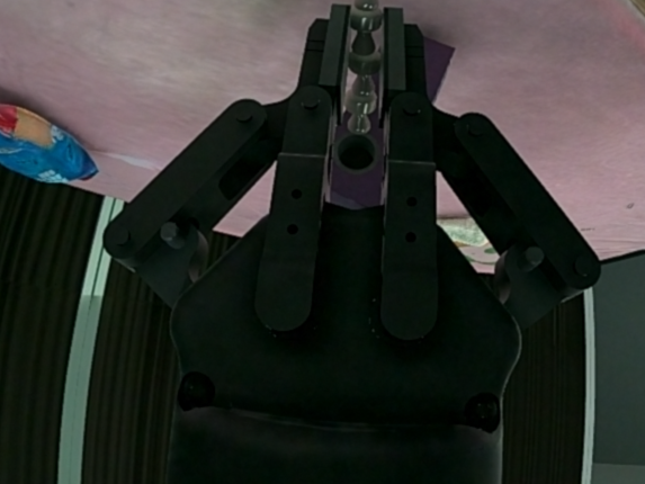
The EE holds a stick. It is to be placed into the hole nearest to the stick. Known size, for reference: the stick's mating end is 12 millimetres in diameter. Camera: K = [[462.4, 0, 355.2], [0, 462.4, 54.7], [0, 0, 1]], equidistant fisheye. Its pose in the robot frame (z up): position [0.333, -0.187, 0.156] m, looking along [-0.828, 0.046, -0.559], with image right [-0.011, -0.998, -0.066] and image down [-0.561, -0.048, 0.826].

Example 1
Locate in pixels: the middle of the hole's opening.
[356, 151]
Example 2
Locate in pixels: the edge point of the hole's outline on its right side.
[375, 152]
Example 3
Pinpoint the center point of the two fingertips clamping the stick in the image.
[365, 38]
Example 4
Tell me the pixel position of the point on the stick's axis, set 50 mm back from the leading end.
[365, 6]
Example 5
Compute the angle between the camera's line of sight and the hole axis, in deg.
22 degrees
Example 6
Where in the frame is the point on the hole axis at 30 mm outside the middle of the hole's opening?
[357, 124]
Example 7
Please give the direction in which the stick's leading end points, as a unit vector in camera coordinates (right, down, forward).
[-0.04, 0.91, 0.42]
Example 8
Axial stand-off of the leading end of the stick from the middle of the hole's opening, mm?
35 mm
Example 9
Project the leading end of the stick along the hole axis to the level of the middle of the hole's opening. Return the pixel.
[357, 161]
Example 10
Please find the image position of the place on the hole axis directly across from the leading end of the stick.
[357, 118]
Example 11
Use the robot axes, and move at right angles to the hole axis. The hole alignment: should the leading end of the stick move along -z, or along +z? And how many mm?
-z, 5 mm
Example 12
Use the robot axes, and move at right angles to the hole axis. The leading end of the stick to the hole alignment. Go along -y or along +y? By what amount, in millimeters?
+y, 1 mm
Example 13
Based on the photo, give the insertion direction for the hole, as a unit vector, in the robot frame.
[-1.00, 0.02, 0.00]
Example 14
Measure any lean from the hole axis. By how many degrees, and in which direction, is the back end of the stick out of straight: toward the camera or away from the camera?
31°, away from the camera
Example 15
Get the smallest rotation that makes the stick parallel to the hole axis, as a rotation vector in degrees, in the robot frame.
[-1, -31, 0]
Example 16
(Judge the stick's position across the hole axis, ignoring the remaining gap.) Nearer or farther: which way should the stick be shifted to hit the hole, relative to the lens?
Farther
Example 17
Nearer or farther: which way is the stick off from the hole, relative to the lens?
Nearer
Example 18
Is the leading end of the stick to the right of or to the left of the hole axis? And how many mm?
Right, 1 mm
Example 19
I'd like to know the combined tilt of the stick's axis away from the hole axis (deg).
31 degrees
